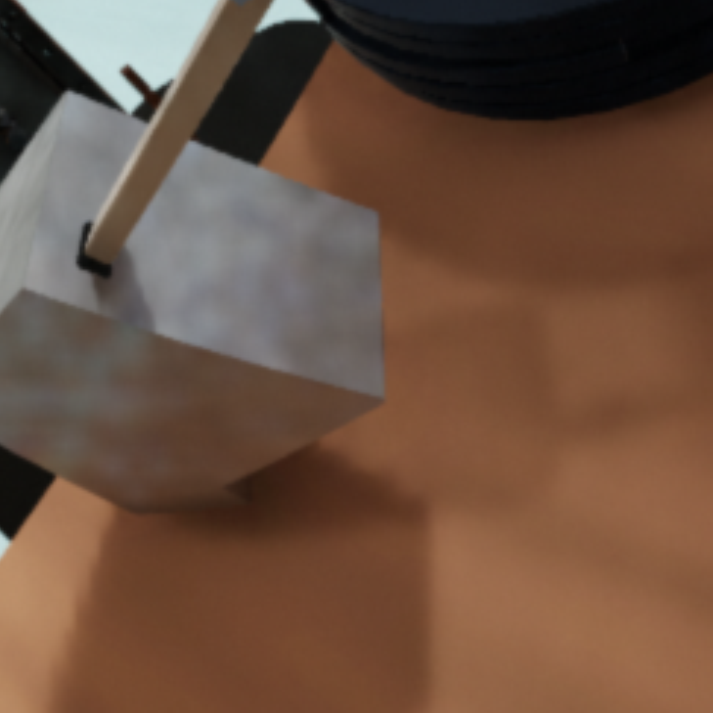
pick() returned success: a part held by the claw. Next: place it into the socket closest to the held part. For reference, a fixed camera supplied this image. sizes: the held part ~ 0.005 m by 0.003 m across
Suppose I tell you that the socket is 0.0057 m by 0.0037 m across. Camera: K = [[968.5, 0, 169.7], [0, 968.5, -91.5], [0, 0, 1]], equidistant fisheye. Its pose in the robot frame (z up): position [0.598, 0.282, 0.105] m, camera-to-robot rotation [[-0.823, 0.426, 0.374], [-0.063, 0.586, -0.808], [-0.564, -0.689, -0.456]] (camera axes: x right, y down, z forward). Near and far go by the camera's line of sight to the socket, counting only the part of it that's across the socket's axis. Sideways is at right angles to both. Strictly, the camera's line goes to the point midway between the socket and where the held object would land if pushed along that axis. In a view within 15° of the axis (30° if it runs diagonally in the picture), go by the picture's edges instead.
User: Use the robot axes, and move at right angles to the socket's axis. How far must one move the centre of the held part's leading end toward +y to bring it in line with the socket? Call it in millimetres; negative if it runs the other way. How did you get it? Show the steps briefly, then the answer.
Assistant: Move to the right ≈ 0.1 mm, along [-0.40, 0.48, -0.78]
Move away from the viewer ≈ -1.0 mm, along [-0.25, -0.88, -0.41]
y: 0.1 × 0.48 + -1.0 × -0.88 = 0.9 mm
So: 0.9
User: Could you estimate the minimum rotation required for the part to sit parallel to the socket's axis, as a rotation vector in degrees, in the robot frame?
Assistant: [-1, -7, -2]
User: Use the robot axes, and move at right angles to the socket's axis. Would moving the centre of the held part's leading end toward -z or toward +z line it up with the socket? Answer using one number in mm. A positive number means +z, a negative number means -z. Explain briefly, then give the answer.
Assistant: Move to the right ≈ 0.1 mm, along [-0.40, 0.48, -0.78]
Move away from the viewer ≈ -1.0 mm, along [-0.25, -0.88, -0.41]
z: 0.1 × -0.78 + -1.0 × -0.41 = 0.3 mm
So: 0.3
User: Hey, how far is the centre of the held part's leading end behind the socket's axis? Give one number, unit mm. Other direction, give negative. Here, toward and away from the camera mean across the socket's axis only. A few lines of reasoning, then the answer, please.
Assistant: Leading end at (103, 240), socket at (97, 249)
Gap along the axis ≈ 0.5 mm
Pushed straight in, it lands at (101, 242)
Its miss has a component of 7.7 px away from the viewer
Scale that way ≈ 8.05 px/mm
Offset = 7.7 / 8.05 = 1.0 mm
So: 1.0
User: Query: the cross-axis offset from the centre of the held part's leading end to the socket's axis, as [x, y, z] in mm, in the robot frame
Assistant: [0.2, 0.9, 0.3]
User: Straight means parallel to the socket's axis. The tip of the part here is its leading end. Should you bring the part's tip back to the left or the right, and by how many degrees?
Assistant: The left, 7°
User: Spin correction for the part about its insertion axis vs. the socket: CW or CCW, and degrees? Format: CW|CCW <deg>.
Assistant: CCW 8
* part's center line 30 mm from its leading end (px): (221, 40)
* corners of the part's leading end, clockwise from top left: (96, 215), (124, 227), (111, 265), (82, 253)
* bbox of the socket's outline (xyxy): [75, 219, 118, 279]
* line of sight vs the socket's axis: 36°
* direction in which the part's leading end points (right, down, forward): [-0.35, 0.75, 0.57]
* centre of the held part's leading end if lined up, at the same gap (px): (99, 246)
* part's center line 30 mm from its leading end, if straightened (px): (262, 65)
